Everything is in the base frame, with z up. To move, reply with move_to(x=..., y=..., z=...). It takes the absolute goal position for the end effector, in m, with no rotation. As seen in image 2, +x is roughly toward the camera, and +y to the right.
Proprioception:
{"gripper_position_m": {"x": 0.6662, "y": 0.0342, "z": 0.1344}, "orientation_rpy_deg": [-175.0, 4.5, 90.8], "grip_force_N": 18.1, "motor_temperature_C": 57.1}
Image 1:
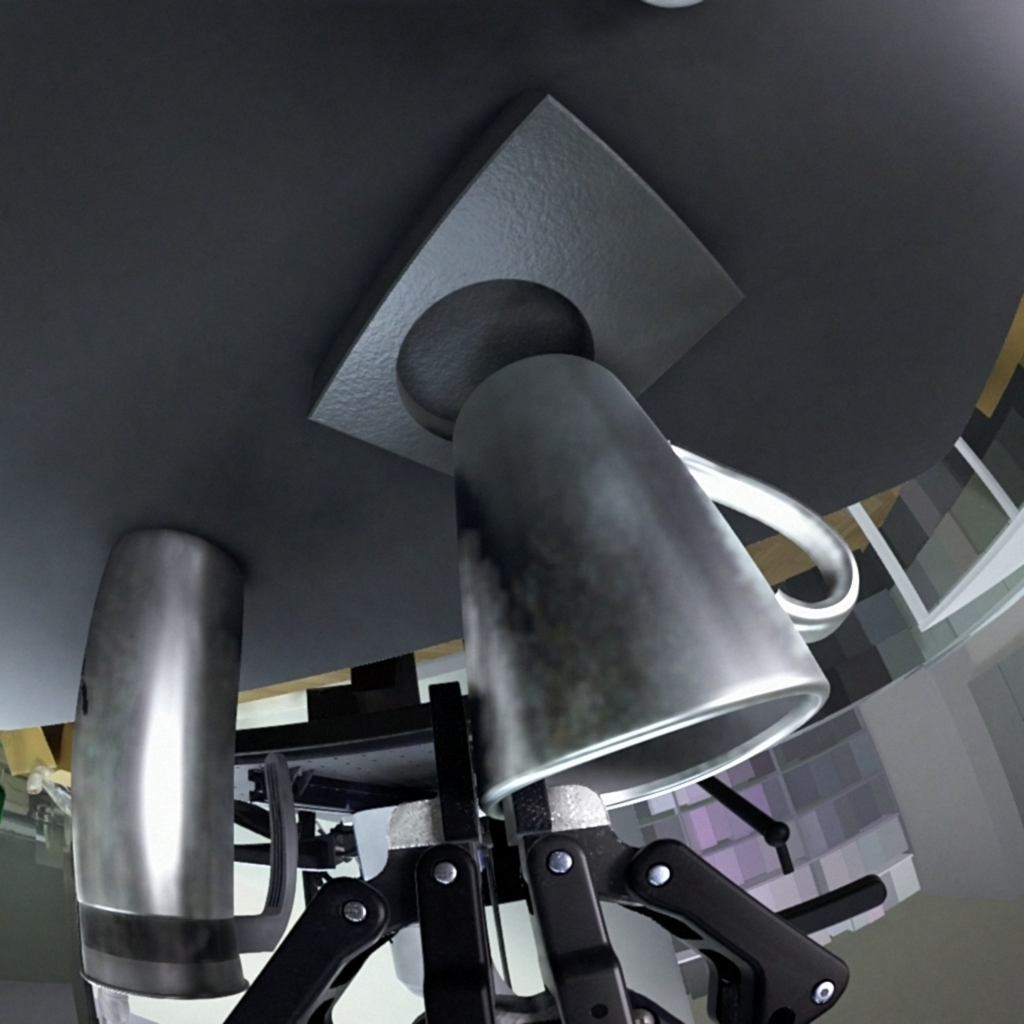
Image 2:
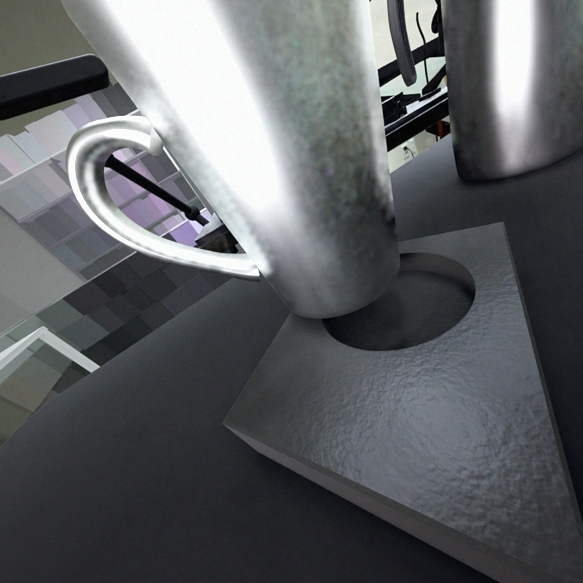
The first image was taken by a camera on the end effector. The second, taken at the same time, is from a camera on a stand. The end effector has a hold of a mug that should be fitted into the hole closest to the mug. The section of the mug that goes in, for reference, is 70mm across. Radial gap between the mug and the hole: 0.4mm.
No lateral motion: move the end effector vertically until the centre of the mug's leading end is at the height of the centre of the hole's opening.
move_to(x=0.6662, y=0.0342, z=0.1262)
